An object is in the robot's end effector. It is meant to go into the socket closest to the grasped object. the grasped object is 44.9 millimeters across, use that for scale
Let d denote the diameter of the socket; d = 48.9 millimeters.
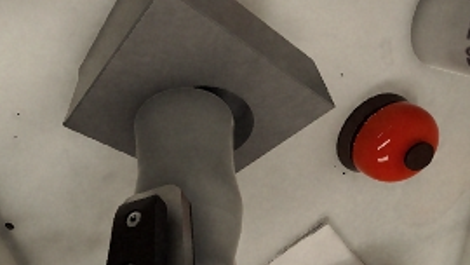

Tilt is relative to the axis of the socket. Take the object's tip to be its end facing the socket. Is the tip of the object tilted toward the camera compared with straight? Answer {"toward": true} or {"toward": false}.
{"toward": false}
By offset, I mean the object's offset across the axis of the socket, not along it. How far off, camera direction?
2.3 mm too close to the camera.
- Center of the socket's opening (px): x=199, y=127
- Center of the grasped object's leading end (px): x=183, y=128
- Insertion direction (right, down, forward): [0.03, -0.72, 0.70]
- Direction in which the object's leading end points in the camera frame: [0.01, -0.66, 0.75]
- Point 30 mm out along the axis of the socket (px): x=202, y=182
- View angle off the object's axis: 42.4 degrees
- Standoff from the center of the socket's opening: 2.3 mm
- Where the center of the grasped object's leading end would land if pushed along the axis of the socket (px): x=183, y=124
